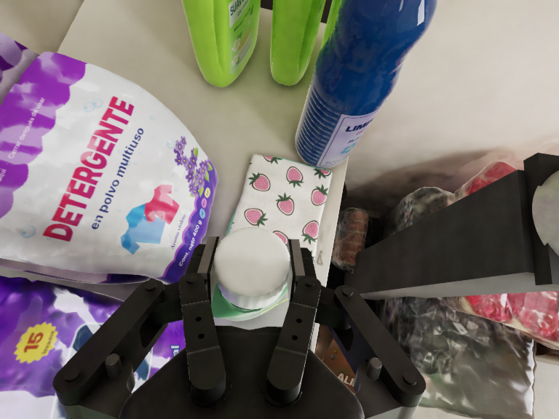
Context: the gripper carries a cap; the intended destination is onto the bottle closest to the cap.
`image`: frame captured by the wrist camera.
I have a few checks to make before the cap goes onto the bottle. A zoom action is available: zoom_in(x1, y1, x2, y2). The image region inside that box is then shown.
zoom_in(150, 200, 290, 340)
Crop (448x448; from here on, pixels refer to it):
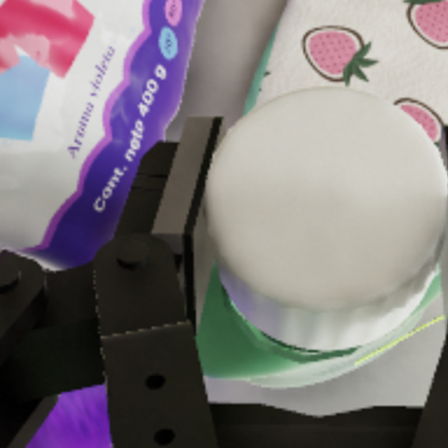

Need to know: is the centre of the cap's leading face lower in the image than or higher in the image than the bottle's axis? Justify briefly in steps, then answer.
Leading end at [327, 244], bottle at [311, 265]
Gap along the axis ≈ 5.2 mm
Pushed straight on, it lands at [327, 246]
Its miss has a component of 19.0 px up in the image
Scale that way ≈ 5.06 px/mm
Offset = 19.0 / 5.06 = 3.8 mm
Answer: Higher

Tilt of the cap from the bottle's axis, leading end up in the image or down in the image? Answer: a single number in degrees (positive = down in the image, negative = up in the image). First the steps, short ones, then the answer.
Leading end at [327, 244]
30 mm back along its center line: [329, 198]
If it were straight, that would be at [327, 228]
The difference has a component of 30.9 px up in the image
At about 5.86 px/mm, that's 30.9 / 5.86 = 5.3 mm
Its top leans asin(5.3 / 30) = 10° that way, so its leading end points down in the image
Answer: 10
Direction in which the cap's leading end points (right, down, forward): [-0.08, 0.44, 0.89]
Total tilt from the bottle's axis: 10°
